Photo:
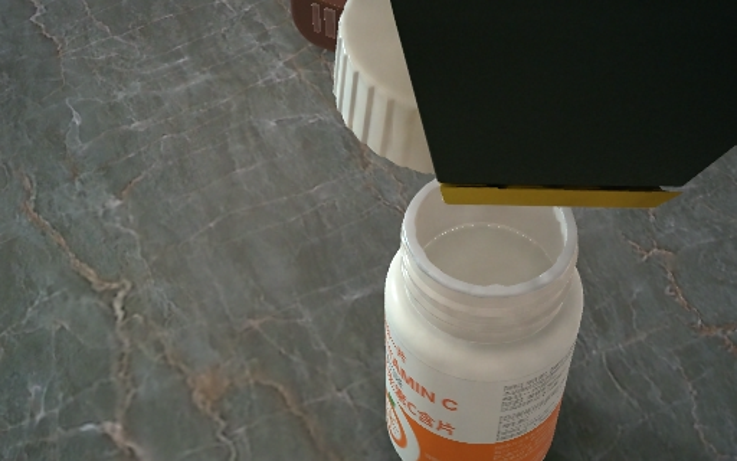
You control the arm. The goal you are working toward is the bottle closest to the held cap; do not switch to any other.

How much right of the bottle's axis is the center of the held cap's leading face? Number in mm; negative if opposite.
-11.1

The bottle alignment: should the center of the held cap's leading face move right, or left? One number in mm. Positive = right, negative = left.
+11.1

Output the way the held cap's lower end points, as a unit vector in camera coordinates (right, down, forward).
[-0.08, 0.60, 0.80]

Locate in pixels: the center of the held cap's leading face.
(444, 91)

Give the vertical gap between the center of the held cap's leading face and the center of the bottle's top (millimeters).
30.7 mm

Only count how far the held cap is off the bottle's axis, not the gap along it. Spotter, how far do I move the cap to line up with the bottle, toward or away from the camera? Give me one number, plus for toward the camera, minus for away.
+5.7 mm

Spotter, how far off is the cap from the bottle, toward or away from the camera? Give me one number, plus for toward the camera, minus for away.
-5.7 mm

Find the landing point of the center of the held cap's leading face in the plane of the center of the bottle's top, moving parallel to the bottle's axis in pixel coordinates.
(438, 201)

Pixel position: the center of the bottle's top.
(490, 226)

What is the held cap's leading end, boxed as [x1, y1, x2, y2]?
[333, 16, 554, 176]

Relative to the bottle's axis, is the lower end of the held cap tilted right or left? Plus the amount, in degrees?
left, 6°

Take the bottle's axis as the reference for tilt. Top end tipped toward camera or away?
toward

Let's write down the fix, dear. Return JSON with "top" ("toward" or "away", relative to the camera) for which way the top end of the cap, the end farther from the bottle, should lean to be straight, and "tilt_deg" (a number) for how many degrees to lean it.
{"top": "away", "tilt_deg": 3}
